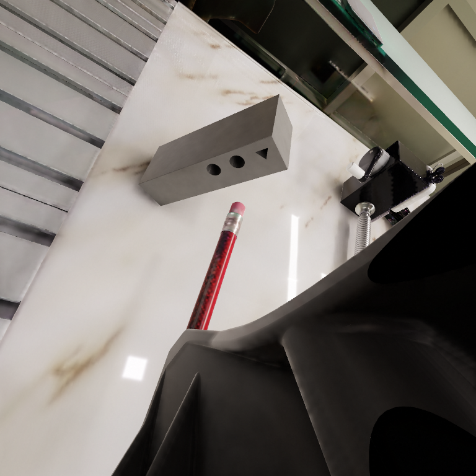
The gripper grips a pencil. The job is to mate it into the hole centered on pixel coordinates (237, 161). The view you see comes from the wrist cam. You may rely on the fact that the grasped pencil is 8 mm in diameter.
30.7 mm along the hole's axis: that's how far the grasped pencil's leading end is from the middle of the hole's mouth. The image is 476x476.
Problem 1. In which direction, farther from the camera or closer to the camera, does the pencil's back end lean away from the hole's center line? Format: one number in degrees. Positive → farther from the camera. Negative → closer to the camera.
0
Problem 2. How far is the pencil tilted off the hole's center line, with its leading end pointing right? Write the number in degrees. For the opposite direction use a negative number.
+4
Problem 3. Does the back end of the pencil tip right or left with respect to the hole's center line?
left
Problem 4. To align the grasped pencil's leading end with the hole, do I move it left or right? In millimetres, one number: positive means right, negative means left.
-6.6
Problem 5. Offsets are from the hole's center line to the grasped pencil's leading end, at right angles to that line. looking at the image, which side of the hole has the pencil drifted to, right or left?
right
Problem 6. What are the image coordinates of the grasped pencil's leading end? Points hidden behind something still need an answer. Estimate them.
(238, 205)
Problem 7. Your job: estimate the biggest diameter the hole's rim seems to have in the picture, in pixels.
16
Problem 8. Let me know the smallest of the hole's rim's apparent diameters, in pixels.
12
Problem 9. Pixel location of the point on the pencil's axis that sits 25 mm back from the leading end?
(225, 245)
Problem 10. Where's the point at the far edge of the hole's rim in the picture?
(235, 167)
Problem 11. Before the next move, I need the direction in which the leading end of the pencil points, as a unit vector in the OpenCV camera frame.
[0.25, -0.79, 0.57]
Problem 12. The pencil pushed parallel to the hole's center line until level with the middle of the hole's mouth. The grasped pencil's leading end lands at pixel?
(248, 165)
